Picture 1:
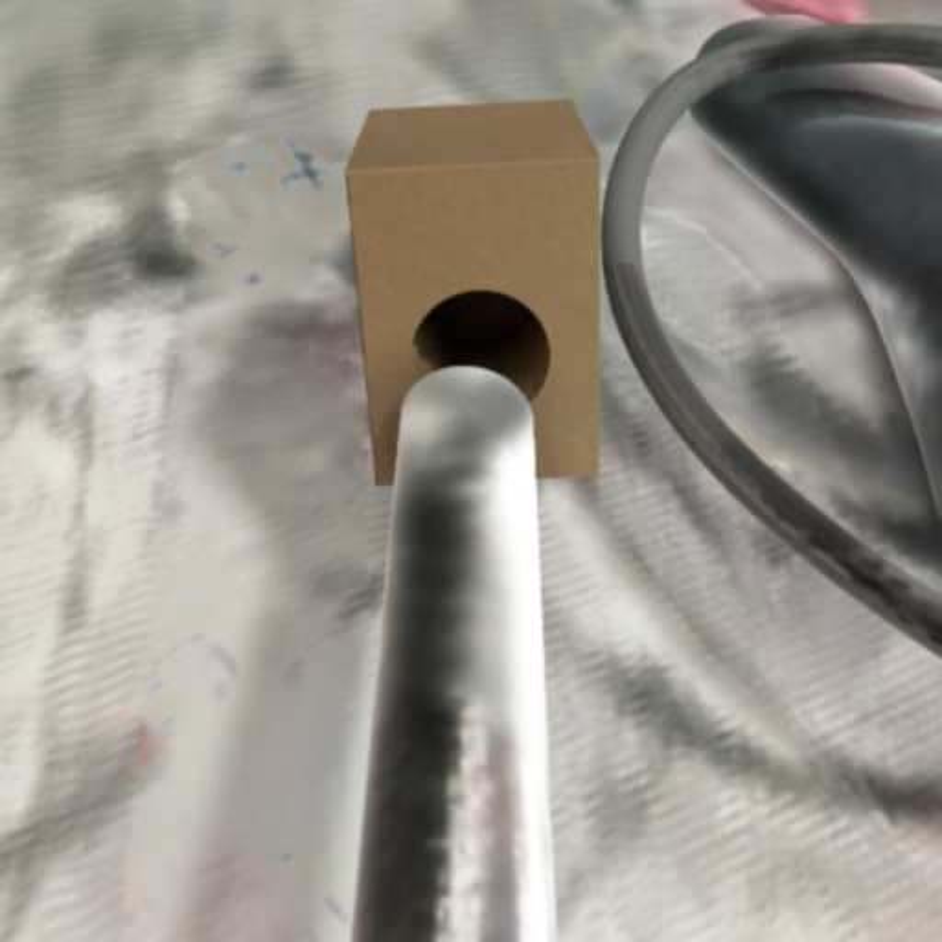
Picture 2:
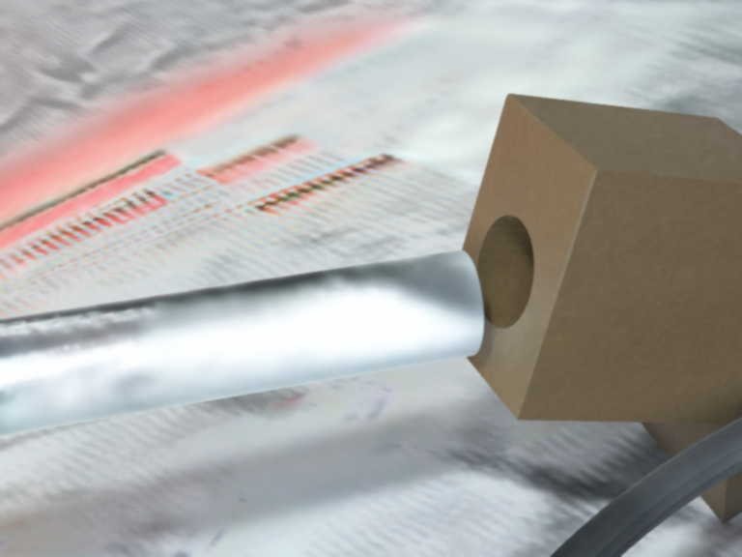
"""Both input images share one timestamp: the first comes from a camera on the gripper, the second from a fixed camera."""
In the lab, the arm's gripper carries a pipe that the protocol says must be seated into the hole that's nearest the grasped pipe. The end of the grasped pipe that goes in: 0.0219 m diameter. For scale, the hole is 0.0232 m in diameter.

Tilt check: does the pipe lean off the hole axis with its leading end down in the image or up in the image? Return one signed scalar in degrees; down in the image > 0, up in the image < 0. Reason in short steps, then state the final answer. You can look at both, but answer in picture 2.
Leading end at [470, 302]
50 mm back along its center line: [234, 339]
If it were straight, that would be at [242, 290]
The difference has a component of 51.0 px down in the image
At about 5.15 px/mm, that's 51.0 / 5.15 = 9.9 mm
Its rear end leans asin(9.9 / 50) = 11° that way, so its leading end points up in the image
Answer: -11
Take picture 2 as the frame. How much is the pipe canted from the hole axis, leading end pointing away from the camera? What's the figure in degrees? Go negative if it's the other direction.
-8
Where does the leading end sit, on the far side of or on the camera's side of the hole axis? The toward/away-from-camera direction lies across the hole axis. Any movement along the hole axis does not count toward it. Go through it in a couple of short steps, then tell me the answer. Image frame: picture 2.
Picture 2: leading end at [470, 302], hole at [504, 272]
Picture 1: leading end at [466, 417], hole at [480, 358]
Let g be the gap along the axis, d the offset away from picture 2's camera, and s the offset downward in picture 2
s ≈ 6.5 mm
In picture 2 it looks 6.6 mm out along the axis: 0.87 g + 0.5 d - 0.01 s = 6.6
In picture 1 it looks -2.6 mm across the axis (right is positive): -0.9 d + 0.44 s = -2.6
Solving: g = 4.2 mm, d = 6.1 mm
Answer: far side
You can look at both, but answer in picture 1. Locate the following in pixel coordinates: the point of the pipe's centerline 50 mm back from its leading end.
[460, 654]
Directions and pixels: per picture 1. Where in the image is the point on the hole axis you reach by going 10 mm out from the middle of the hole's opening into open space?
[481, 382]
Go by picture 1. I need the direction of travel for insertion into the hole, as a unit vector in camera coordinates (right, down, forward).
[-0.01, -0.46, 0.89]
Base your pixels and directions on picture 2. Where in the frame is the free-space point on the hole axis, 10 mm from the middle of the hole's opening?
[461, 269]
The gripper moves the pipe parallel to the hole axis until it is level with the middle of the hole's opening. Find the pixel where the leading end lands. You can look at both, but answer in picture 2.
[488, 303]
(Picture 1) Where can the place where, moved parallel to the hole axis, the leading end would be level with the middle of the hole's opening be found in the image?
[466, 407]
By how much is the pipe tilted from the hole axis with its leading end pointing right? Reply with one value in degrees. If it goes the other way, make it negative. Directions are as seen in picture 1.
2
